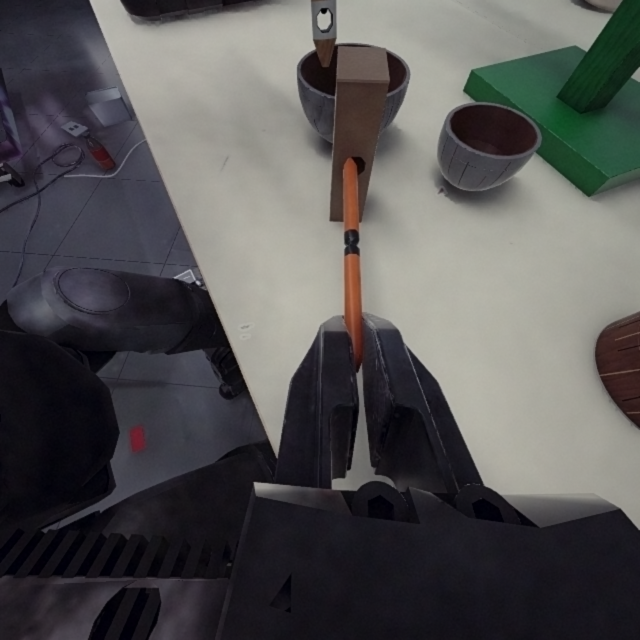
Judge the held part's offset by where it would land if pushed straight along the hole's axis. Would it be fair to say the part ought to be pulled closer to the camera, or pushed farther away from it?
pushed

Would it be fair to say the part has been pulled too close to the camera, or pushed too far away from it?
pulled

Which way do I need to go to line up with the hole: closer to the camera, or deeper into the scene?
Deeper into the scene.

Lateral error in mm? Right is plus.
-2.7 mm
